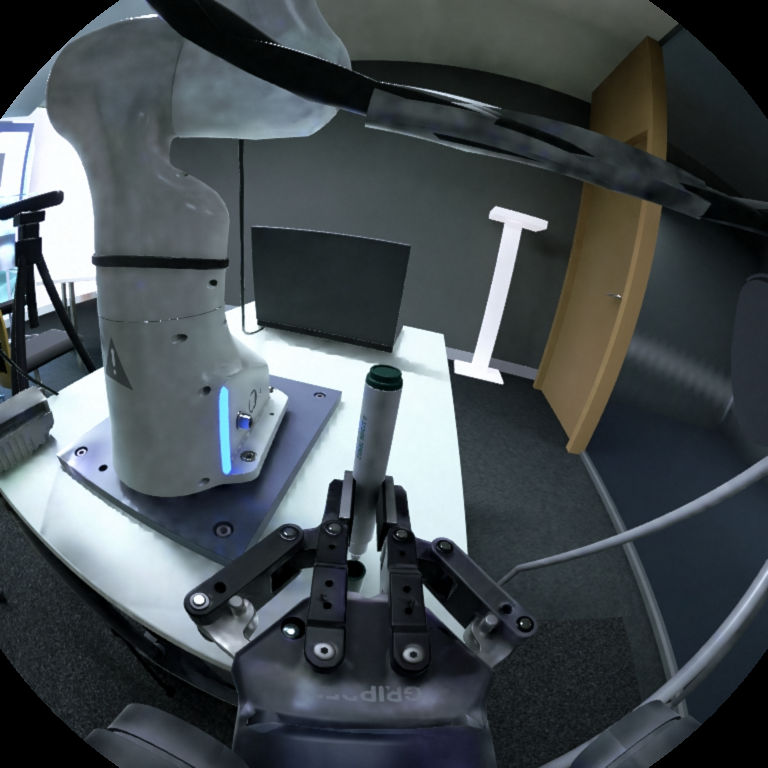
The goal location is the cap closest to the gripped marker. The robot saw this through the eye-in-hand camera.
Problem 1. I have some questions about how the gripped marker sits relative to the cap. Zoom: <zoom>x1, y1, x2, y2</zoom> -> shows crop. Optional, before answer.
<zoom>310, 500, 410, 600</zoom>
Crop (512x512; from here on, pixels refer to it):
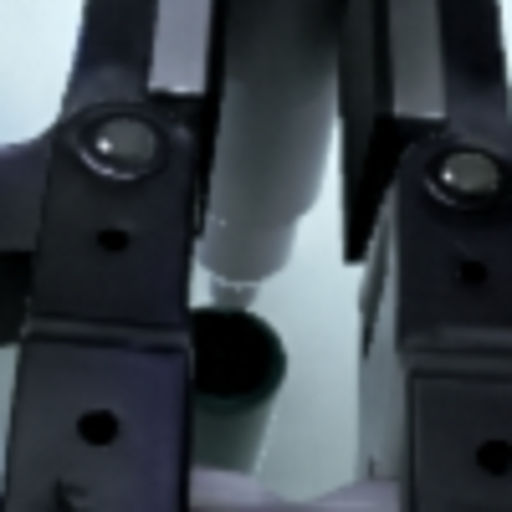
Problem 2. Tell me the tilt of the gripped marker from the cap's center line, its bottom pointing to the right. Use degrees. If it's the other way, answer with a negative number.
1
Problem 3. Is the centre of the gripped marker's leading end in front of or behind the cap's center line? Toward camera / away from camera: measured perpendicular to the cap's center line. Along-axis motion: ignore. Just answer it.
behind
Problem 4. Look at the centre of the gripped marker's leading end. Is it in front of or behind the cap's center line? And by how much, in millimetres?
6.1 mm behind
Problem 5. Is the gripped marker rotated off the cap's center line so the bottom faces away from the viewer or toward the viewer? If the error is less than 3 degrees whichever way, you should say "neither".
neither
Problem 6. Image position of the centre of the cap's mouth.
[222, 354]
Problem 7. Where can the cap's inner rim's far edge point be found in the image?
[230, 313]
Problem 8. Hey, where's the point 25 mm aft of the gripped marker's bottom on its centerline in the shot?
[248, 197]
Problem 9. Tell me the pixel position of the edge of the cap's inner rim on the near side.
[214, 397]
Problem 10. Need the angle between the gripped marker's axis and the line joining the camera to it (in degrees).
34
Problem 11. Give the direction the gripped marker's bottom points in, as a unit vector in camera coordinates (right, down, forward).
[-0.15, 0.90, 0.42]
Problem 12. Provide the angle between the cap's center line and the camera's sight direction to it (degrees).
32
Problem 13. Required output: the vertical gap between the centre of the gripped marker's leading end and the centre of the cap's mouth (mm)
3.5
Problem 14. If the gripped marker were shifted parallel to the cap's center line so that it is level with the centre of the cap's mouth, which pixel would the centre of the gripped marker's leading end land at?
[227, 318]
